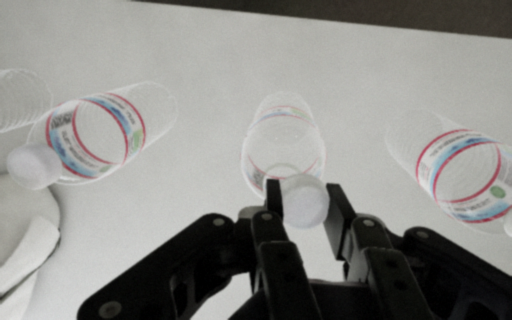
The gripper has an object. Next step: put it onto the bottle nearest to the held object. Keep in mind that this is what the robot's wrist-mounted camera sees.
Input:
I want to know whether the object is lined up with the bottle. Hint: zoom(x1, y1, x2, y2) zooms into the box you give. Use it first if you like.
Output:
zoom(230, 130, 350, 250)
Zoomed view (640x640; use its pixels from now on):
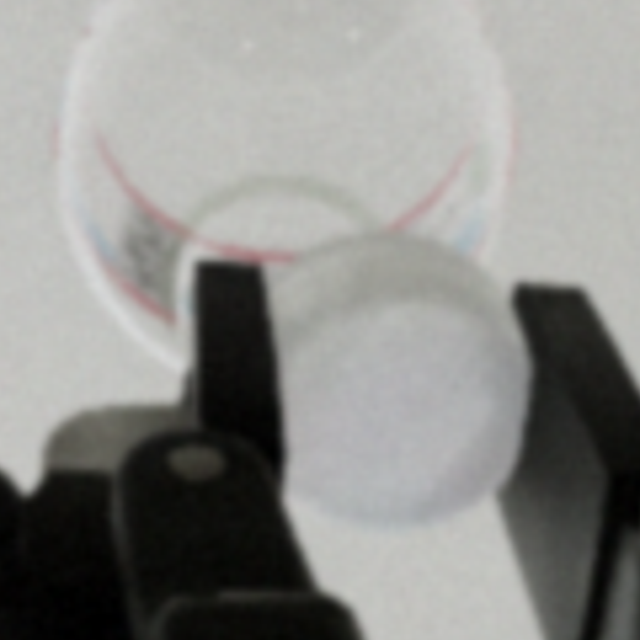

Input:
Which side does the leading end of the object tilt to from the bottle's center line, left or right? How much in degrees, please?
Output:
Left, 3.4°

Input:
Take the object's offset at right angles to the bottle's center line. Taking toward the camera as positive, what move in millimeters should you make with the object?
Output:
-2.1 mm

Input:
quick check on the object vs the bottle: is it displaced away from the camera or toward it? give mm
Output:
toward the camera, 2.1 mm

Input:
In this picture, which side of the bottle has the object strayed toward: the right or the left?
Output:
It has strayed toward the right.

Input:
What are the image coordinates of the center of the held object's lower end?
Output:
(378,358)

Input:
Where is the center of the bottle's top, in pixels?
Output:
(279,330)

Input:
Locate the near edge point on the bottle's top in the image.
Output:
(274,234)

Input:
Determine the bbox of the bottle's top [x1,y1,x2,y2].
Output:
[176, 235, 384, 422]

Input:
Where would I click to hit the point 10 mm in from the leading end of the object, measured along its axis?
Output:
(389,406)

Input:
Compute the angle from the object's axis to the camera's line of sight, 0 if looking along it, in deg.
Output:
27.4°

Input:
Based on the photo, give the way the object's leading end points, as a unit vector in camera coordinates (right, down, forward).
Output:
[0.03, -0.34, 0.94]

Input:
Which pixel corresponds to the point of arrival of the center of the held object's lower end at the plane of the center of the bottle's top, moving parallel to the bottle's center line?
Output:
(373,310)
